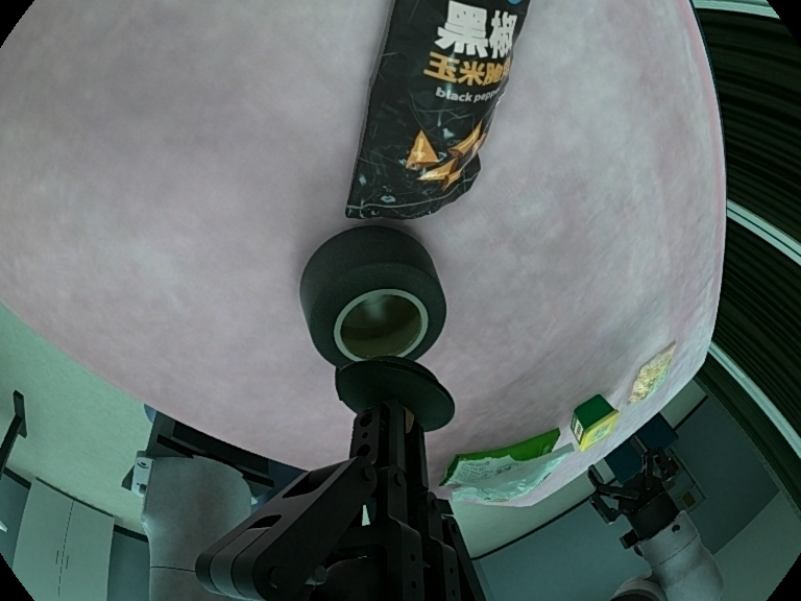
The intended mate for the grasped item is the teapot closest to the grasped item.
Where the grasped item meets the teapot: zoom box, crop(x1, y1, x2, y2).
crop(310, 250, 510, 450)
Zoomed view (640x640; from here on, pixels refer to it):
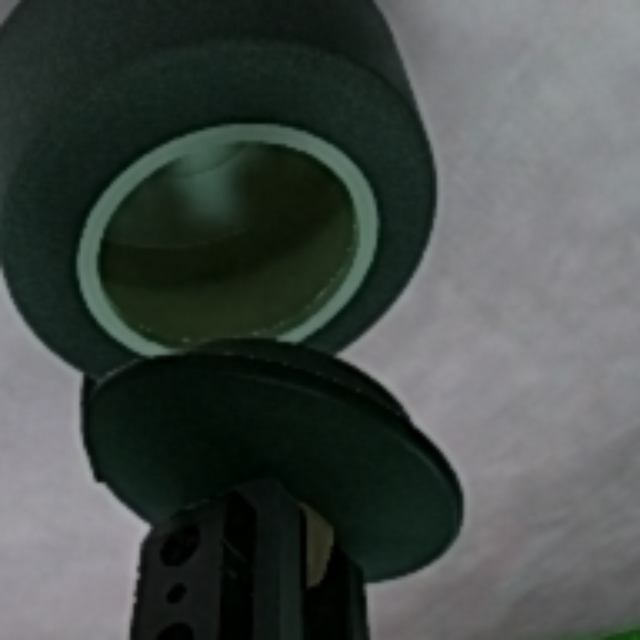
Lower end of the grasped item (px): [286, 422]
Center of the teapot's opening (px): [231, 256]
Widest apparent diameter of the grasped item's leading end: 263 px
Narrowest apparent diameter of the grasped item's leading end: 145 px
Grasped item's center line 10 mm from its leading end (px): [270, 474]
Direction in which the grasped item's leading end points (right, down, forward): [0.25, -0.64, 0.73]
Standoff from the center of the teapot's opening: 42.2 mm
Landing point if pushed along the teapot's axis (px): [231, 256]
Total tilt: 29.6 degrees
